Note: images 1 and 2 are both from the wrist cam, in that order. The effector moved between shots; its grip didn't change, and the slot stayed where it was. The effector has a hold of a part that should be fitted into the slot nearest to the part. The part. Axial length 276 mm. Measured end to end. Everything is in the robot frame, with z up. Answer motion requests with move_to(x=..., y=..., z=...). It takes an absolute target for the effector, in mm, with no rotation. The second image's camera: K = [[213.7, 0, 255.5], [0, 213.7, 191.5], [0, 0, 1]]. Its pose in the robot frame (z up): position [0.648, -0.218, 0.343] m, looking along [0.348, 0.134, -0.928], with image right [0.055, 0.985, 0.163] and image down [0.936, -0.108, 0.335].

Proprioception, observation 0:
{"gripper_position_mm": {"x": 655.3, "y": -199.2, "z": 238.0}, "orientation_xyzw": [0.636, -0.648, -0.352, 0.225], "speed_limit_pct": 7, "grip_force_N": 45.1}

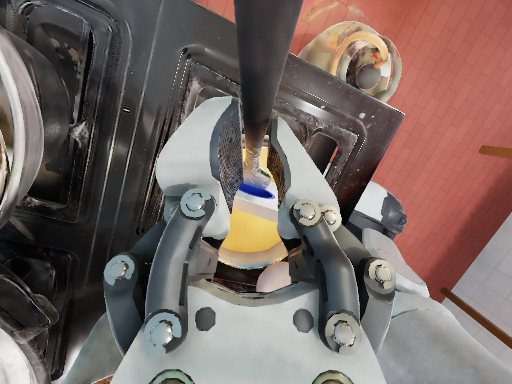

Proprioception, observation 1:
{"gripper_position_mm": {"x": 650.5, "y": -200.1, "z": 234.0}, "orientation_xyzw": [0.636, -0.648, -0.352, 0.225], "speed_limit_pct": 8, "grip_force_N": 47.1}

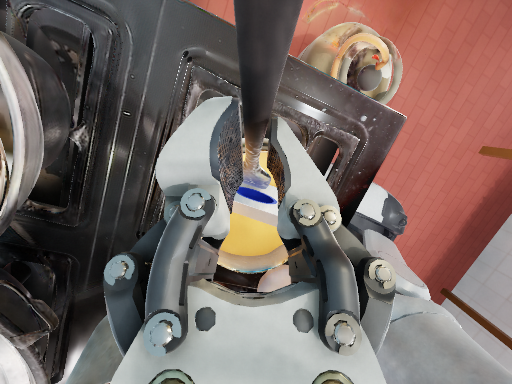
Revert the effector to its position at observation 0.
move_to(x=655.3, y=-199.2, z=238.0)

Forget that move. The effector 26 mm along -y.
move_to(x=650.5, y=-226.1, z=234.0)
